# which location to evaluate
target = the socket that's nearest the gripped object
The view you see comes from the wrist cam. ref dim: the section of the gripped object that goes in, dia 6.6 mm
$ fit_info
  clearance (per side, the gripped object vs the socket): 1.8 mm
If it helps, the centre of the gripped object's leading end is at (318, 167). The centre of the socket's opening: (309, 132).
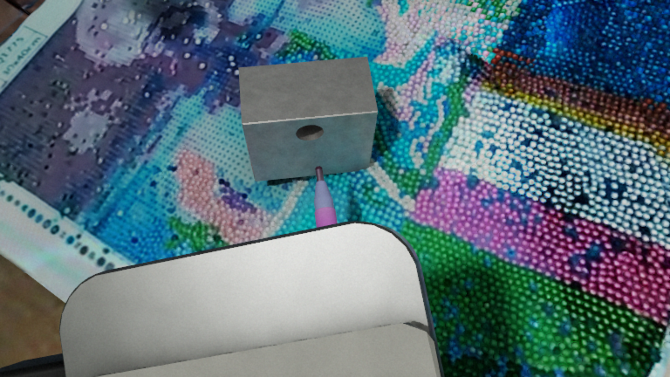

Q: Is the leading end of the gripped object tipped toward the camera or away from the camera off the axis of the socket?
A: toward
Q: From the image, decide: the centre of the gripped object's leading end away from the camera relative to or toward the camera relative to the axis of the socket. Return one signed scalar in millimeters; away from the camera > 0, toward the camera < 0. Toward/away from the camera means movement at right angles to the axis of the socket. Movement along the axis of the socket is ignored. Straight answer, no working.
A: -0.4
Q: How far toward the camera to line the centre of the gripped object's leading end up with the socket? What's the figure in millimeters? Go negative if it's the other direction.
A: -0.4
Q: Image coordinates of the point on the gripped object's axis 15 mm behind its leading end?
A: (324, 206)
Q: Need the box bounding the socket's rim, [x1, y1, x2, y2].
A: [295, 124, 323, 140]
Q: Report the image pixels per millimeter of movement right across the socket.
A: 2.7
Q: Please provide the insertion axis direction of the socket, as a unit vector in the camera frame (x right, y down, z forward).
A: [-0.12, -0.88, 0.46]
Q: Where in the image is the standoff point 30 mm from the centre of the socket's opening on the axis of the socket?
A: (318, 206)
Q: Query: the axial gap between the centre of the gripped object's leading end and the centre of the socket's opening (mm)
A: 15.1 mm
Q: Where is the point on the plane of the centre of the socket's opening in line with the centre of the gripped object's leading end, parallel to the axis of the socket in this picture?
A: (313, 131)
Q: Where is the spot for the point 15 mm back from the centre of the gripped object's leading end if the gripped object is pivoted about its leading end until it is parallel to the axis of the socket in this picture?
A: (323, 205)
